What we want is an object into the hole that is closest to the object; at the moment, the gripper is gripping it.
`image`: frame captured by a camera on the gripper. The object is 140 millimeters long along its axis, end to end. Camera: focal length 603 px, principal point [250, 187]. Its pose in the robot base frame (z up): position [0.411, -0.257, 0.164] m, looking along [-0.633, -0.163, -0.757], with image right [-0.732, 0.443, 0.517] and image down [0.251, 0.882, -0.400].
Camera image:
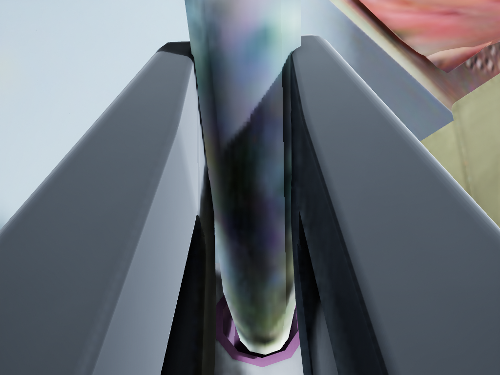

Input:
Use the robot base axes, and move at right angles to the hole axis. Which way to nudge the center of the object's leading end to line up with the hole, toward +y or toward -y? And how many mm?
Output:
2 mm -y
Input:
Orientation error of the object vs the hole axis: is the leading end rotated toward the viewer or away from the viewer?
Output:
toward
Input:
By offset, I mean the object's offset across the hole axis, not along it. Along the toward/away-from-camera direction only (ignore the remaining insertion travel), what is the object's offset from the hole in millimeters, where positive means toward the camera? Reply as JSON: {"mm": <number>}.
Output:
{"mm": 3}
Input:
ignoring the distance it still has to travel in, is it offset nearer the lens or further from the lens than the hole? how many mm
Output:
nearer the lens, 3 mm
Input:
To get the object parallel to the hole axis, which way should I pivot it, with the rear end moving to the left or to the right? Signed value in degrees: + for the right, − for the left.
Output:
6.1
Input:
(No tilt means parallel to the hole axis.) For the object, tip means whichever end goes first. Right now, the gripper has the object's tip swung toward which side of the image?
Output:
Right
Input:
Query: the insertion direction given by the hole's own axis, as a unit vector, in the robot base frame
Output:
[-0.32, 0.40, -0.86]
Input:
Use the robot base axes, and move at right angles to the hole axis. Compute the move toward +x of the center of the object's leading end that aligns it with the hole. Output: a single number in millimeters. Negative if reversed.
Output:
-1
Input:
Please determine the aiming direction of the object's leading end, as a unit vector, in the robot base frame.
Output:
[-0.29, 0.56, -0.78]
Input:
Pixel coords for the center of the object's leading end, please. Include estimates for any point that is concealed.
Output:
[264, 331]
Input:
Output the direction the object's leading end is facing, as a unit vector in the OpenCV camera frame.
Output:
[0.05, 0.73, 0.68]
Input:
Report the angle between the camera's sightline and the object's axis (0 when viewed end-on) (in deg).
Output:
33.6
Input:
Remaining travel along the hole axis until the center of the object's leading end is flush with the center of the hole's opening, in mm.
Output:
3 mm
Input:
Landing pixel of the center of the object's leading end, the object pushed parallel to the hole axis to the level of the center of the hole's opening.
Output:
[262, 340]
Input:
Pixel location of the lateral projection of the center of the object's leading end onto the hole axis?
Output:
[260, 310]
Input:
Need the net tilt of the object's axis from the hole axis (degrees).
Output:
10.2
